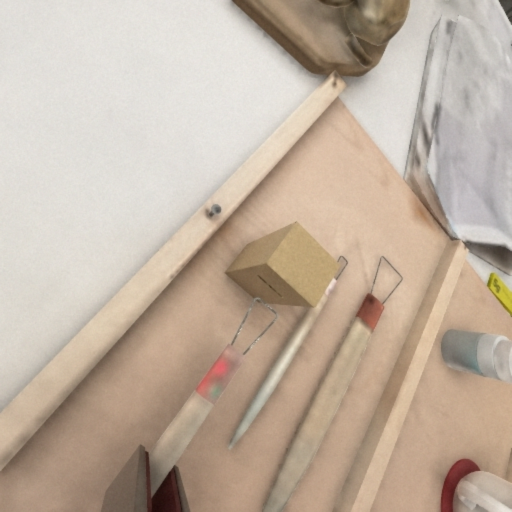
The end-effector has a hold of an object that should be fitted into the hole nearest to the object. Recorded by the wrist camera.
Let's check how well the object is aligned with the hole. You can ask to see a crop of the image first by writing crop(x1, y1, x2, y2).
crop(160, 270, 330, 440)
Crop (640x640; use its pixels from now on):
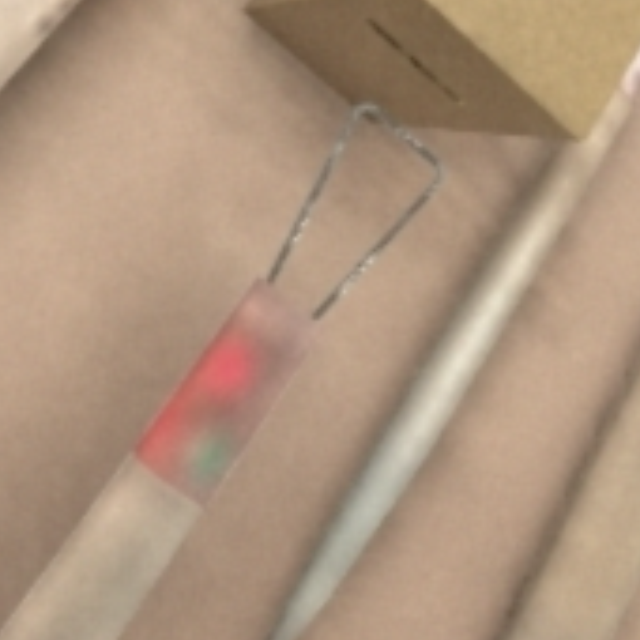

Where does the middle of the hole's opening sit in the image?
x=415, y=62

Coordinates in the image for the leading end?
x=407, y=133

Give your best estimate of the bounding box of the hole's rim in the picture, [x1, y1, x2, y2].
[364, 19, 466, 104]

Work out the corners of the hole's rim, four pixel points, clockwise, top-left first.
x=364, y=20, x=371, y=19, x=466, y=104, x=457, y=104

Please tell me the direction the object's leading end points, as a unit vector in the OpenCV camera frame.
[0.58, -0.74, 0.34]

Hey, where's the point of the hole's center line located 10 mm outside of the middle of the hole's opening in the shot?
x=384, y=107

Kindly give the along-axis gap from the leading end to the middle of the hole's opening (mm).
9.7

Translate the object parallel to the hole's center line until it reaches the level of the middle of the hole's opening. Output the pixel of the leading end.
x=437, y=90

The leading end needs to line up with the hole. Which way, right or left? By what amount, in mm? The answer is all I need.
6.0 mm left

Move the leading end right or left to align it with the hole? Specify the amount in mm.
6.0 mm left

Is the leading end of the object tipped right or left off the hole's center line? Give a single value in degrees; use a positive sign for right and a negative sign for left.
0

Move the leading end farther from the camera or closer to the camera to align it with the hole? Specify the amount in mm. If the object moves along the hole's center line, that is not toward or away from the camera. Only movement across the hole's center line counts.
Unclear from this view: probably between 13.0 mm closer and 3.0 mm closer. A closer look or another angle would help.

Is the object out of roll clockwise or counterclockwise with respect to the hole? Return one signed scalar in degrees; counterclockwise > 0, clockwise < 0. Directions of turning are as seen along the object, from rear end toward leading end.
0
